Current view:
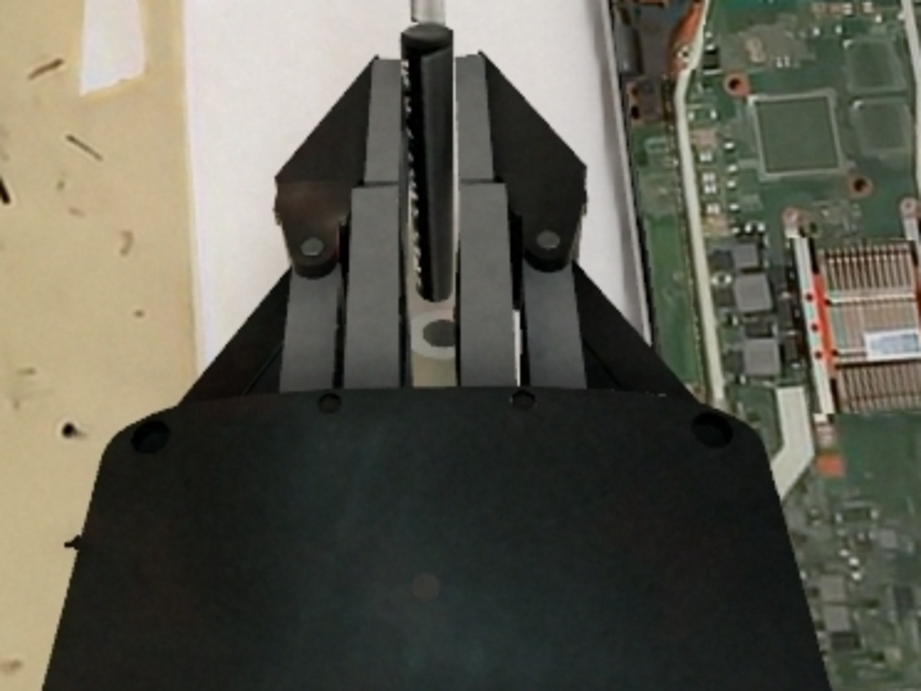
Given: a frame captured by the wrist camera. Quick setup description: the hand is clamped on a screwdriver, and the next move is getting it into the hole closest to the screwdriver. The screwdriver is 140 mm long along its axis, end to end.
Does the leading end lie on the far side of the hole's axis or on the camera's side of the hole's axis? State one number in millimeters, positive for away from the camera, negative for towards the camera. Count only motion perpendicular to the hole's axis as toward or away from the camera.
-0.4
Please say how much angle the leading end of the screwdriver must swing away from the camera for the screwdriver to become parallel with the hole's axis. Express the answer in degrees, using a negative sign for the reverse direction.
-12
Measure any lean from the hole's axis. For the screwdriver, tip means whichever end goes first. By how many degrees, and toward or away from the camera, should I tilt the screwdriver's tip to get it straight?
12 degrees, toward the camera.
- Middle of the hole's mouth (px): [443, 333]
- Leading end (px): [434, 286]
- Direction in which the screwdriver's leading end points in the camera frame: [0.05, 0.82, 0.58]
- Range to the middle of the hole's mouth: 23.9 cm
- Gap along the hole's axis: 14.1 mm
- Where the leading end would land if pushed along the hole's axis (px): [436, 334]
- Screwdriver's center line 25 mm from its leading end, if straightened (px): [430, 195]
